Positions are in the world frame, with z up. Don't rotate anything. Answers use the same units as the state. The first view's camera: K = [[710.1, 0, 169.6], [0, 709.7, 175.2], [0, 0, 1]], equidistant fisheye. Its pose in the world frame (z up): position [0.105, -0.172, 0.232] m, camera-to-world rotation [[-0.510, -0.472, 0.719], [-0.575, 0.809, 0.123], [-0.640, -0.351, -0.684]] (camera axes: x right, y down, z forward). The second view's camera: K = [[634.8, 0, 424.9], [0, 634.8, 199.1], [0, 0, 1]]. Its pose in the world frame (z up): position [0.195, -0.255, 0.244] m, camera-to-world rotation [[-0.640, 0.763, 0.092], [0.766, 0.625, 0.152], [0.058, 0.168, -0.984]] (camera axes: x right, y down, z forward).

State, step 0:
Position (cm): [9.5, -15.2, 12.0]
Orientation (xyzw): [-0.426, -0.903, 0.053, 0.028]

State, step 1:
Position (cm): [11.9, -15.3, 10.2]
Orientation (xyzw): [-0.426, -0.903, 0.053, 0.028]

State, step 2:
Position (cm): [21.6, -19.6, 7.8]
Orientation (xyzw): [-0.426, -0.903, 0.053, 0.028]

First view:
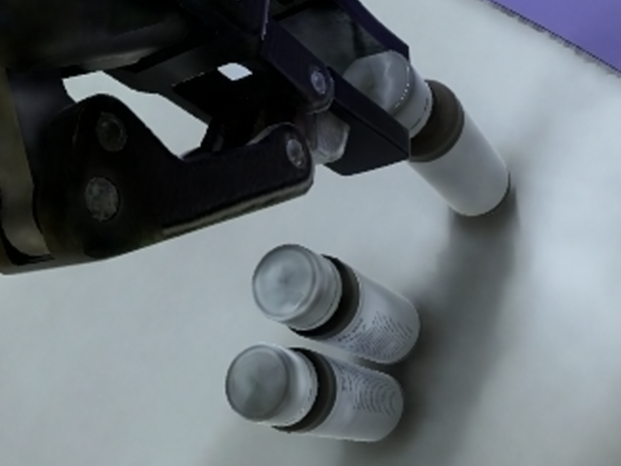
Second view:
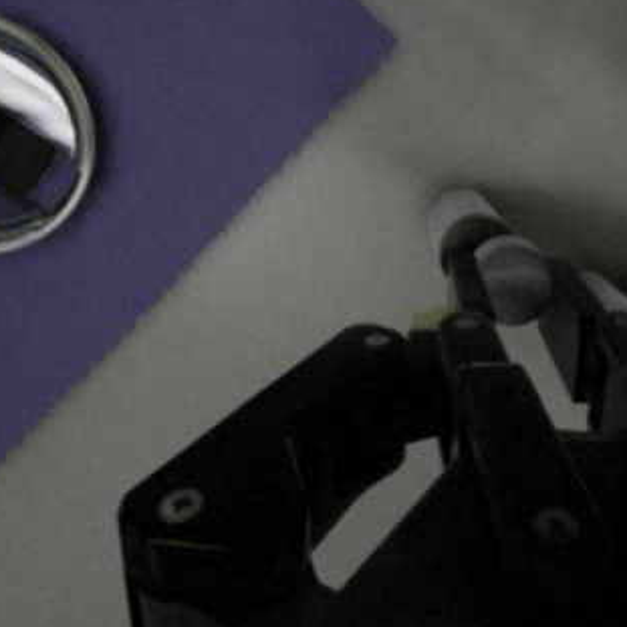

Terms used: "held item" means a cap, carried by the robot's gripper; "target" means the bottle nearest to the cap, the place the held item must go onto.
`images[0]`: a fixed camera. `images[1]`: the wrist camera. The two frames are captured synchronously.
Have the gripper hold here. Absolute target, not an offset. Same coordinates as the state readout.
[21.6, -19.6, 7.8]

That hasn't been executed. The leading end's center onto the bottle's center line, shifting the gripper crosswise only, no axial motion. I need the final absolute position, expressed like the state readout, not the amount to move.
[21.9, -20.0, 7.8]
